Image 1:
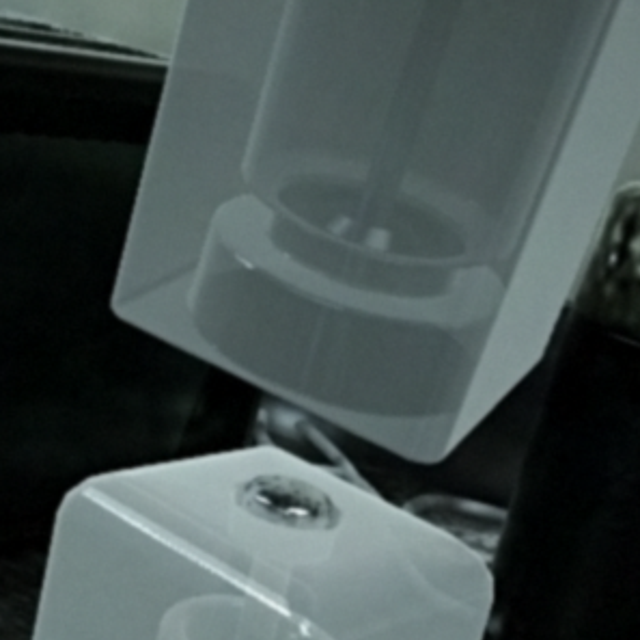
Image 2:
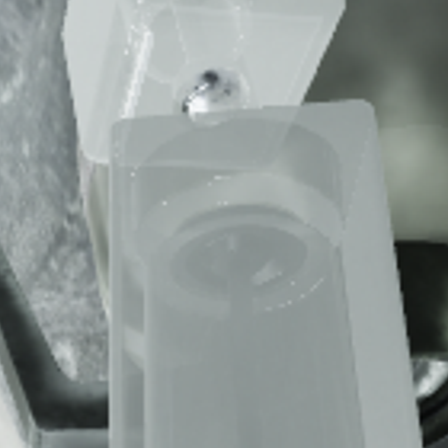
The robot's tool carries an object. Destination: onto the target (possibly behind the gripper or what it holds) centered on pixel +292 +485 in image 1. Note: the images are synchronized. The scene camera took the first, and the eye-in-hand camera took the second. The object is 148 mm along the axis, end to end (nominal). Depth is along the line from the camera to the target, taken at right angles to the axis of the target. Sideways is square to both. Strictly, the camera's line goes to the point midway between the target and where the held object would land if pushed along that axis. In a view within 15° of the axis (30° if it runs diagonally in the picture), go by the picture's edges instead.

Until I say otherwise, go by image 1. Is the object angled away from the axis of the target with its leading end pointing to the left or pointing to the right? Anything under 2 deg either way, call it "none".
Left
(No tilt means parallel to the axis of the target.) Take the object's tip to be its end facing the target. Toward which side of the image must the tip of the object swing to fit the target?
Right
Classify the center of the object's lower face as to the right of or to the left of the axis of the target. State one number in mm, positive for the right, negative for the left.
0.5
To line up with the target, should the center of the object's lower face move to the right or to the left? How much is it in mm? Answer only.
0.5 mm left
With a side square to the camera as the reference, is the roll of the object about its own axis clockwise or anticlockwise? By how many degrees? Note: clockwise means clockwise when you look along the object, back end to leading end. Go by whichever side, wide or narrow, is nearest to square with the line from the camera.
17 deg clockwise
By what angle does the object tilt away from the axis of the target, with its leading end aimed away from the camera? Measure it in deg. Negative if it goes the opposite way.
10
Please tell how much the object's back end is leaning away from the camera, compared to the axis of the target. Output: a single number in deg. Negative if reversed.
-10
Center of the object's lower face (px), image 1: (332, 336)
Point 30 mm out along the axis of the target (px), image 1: (341, 282)
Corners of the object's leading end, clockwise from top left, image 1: (99, 312), (259, 234), (544, 359), (431, 475)
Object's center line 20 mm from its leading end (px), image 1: (377, 202)
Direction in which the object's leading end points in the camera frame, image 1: [-0.21, 0.87, 0.45]
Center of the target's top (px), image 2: (213, 109)
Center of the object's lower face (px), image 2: (233, 187)
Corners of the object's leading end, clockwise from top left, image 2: (107, 116), (376, 95), (339, 247), (121, 259)
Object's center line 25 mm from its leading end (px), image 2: (240, 294)
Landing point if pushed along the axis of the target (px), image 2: (212, 112)
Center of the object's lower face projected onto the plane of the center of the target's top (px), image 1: (295, 487)
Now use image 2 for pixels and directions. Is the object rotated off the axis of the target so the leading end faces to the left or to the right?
Right
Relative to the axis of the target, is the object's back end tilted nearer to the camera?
No
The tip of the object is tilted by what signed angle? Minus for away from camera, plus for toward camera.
+5°
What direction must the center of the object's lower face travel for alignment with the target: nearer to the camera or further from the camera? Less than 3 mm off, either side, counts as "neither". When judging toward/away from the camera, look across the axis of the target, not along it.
neither
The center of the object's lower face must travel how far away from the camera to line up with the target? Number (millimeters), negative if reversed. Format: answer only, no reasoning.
-0.6
